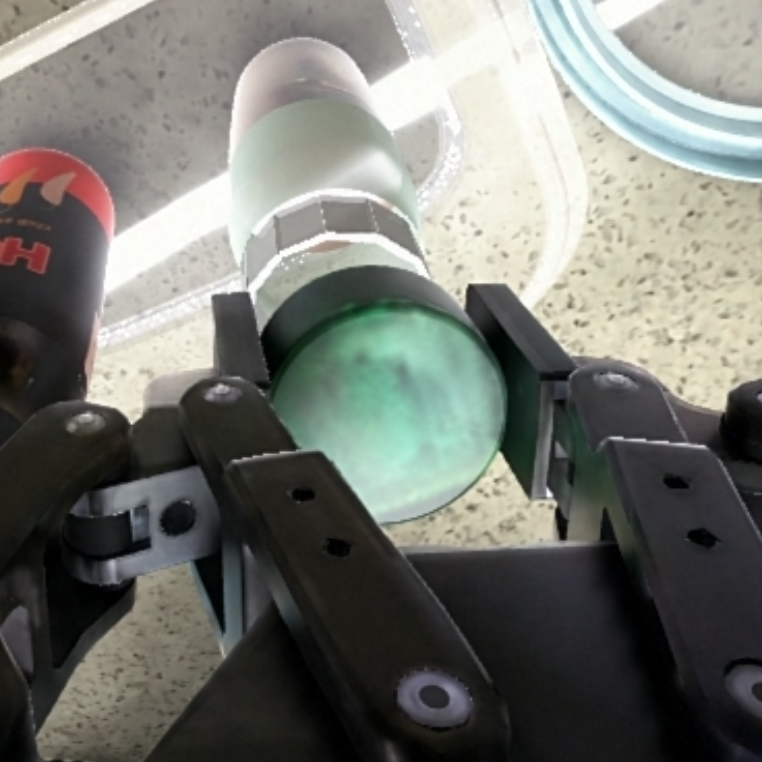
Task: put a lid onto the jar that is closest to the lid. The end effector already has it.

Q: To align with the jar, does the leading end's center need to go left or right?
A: Left
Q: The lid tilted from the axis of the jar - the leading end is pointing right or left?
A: Left
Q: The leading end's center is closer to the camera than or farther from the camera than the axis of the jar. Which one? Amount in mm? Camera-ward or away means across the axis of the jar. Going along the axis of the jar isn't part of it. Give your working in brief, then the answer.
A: Leading end at (364, 372), jar at (340, 315)
Gap along the axis ≈ 8.2 mm
Pushed straight on, it lands at (358, 343)
Its miss has a component of 31.3 px farther from the camera
Scale that way ≈ 4.27 px/mm
Offset = 31.3 / 4.27 = 7.3 mm
Answer: Farther, 7.3 mm
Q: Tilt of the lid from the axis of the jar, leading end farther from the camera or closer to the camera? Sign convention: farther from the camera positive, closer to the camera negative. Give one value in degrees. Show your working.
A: If it were straight, the lid would be seen about 41° from end-on
It's seen about 30° from end-on
Its tail end leans 41 - 30 = 11° closer to the camera, so its leading end points farther from the camera
Answer: 11
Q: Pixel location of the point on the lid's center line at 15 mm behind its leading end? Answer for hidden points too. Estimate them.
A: (382, 415)
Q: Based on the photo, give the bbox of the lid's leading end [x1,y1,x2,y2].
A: [251, 263, 477, 472]
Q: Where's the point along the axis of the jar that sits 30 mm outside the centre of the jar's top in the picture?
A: (363, 429)
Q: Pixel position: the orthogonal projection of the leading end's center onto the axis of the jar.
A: (345, 342)
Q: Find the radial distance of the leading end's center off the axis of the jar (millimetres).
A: 7.6 mm
